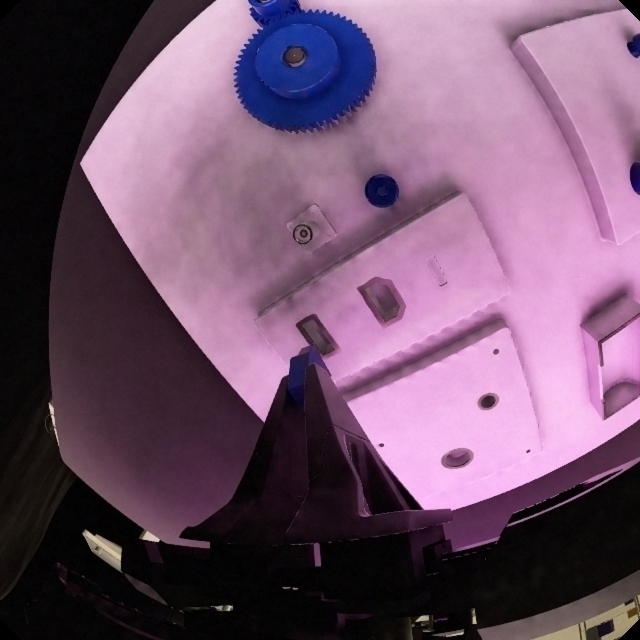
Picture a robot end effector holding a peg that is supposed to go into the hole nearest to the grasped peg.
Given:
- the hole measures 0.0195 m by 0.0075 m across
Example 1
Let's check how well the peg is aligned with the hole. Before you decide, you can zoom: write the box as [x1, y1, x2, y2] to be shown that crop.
[260, 280, 390, 410]
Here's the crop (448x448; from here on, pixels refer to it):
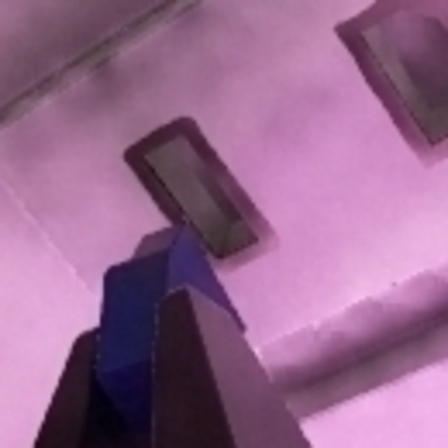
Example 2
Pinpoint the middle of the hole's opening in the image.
[201, 199]
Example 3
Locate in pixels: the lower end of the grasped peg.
[195, 283]
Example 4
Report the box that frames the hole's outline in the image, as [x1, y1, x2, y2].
[141, 133, 260, 261]
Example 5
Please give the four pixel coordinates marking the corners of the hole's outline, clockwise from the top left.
[141, 157], [183, 133], [260, 240], [218, 261]
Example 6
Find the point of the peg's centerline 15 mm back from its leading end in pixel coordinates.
[170, 345]
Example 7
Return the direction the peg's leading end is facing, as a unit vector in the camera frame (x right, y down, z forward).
[0.20, -0.40, 0.89]
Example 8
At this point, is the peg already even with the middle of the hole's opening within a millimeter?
no
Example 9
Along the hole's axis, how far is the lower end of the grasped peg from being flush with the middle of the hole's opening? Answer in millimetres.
10.6 mm
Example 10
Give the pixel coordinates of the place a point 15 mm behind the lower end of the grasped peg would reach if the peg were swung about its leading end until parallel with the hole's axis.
[171, 347]
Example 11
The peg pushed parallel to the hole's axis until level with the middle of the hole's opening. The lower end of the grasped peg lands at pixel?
[210, 243]
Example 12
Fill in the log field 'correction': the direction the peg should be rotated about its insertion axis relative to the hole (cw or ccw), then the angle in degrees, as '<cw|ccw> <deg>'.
ccw 7
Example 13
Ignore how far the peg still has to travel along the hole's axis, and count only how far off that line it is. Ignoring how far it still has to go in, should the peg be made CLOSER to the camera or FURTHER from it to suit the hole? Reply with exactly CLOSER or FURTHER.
CLOSER
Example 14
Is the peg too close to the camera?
No.
